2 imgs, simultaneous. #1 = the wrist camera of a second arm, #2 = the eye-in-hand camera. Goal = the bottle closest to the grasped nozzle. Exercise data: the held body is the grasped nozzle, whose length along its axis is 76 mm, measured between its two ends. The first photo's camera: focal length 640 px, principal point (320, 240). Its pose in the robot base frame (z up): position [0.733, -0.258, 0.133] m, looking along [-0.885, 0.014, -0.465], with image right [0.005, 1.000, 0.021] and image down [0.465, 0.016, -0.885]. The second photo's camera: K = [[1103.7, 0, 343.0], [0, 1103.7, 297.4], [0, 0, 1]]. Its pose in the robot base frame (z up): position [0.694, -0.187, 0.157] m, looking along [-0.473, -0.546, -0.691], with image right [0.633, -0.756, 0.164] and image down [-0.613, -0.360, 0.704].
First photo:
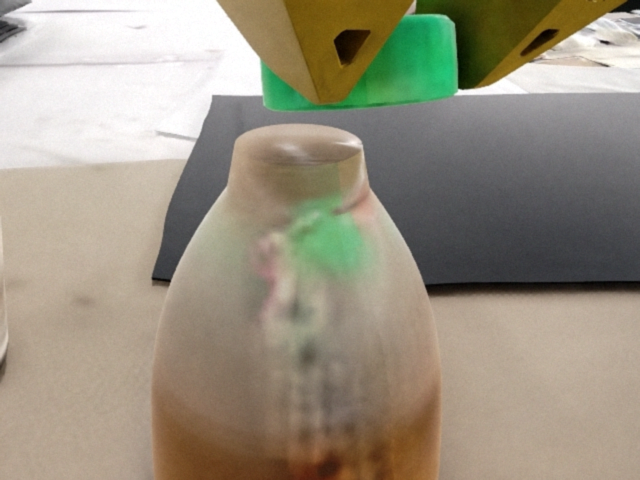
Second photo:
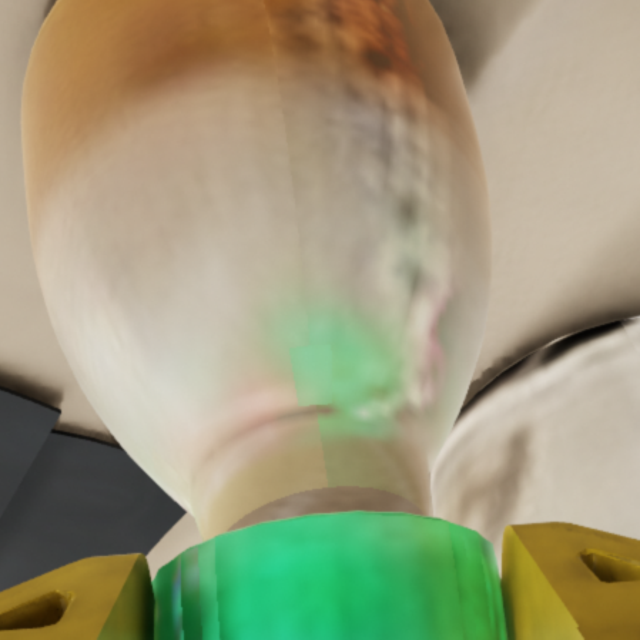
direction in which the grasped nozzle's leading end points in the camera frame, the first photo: [0.07, 0.96, 0.27]
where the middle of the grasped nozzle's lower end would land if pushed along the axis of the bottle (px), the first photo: (356, 163)
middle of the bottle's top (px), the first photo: (298, 142)
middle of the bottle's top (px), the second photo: (321, 552)
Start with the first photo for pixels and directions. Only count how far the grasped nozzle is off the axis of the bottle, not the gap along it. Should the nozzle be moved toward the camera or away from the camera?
away from the camera
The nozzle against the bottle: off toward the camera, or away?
toward the camera
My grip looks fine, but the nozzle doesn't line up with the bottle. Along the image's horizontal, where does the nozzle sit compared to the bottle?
To the right of it.
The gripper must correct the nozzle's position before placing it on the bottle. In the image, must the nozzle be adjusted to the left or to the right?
To the left
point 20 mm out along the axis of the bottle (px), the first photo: (299, 33)
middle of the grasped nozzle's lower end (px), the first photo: (359, 102)
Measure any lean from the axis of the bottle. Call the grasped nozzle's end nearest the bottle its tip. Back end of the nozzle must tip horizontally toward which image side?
Right
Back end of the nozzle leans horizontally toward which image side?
Left
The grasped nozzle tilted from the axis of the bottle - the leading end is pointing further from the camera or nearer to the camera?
nearer
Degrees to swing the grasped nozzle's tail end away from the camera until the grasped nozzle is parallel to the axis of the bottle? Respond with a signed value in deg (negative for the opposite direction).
-12.0
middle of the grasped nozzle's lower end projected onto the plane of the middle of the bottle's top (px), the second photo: (307, 475)
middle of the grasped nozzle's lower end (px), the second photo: (324, 570)
